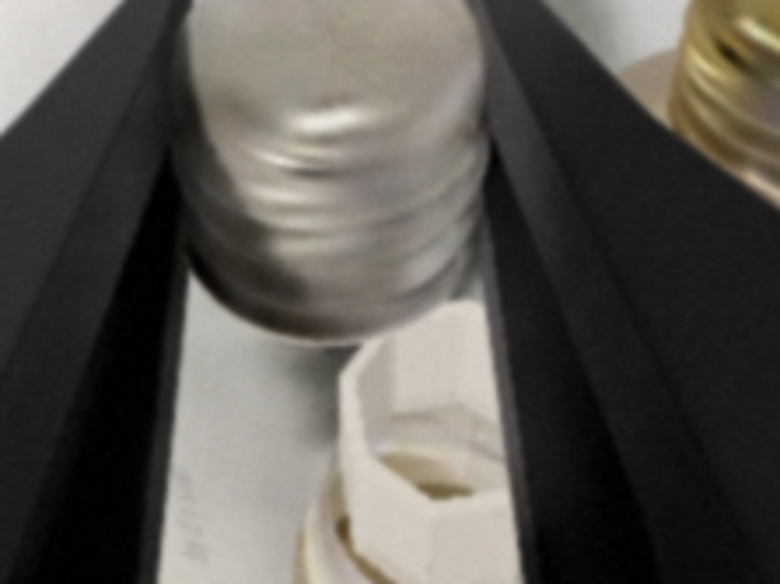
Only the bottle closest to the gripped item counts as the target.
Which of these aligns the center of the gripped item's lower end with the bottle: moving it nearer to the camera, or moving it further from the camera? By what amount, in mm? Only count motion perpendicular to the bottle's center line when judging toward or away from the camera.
6.0 mm nearer
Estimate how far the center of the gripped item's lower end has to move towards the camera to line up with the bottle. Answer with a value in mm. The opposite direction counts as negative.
6.0
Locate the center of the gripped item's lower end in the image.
(330, 206)
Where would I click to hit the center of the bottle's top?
(451, 401)
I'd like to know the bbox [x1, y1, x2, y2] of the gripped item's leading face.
[178, 92, 481, 345]
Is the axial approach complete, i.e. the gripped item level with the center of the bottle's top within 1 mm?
no
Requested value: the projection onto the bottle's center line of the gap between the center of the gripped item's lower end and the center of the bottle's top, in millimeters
18.7
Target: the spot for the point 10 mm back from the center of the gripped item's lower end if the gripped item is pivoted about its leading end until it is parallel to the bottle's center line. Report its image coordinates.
(328, 127)
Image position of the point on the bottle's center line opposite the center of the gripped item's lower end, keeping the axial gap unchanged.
(459, 272)
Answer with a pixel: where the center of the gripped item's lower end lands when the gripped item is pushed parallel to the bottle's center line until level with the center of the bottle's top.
(333, 335)
